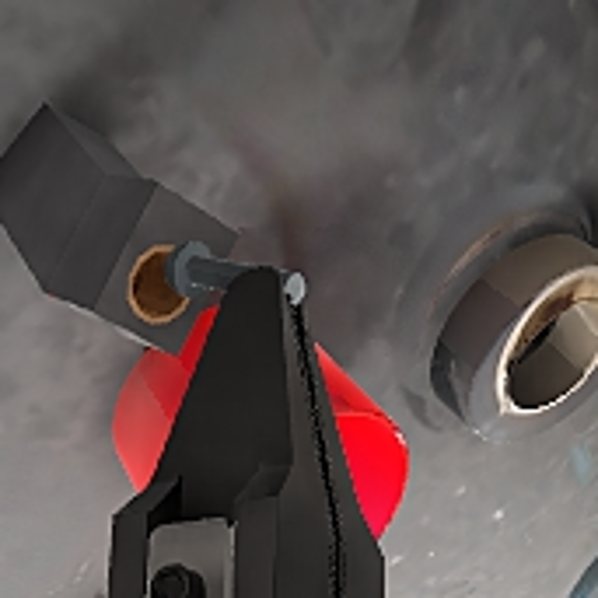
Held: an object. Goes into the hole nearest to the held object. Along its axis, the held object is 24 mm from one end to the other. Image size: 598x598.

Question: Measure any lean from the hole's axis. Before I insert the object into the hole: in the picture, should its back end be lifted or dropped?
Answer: Dropped
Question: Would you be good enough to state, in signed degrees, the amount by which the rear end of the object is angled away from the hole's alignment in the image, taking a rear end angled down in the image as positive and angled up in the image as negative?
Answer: -3°
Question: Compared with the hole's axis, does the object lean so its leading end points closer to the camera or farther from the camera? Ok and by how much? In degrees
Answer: closer, 11°
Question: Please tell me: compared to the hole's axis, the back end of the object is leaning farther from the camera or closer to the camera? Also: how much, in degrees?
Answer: farther, 11°
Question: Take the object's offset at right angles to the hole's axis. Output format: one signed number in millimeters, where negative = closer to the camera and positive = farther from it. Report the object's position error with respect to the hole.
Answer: -3.6
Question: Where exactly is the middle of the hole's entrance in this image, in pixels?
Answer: (161, 284)
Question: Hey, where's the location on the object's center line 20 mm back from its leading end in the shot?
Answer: (280, 286)
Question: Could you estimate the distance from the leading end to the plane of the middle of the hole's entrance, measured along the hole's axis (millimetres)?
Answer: 8.5 mm
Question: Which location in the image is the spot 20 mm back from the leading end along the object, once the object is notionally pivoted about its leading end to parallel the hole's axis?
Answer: (255, 287)
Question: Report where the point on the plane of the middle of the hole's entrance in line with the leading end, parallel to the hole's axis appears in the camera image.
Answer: (146, 258)
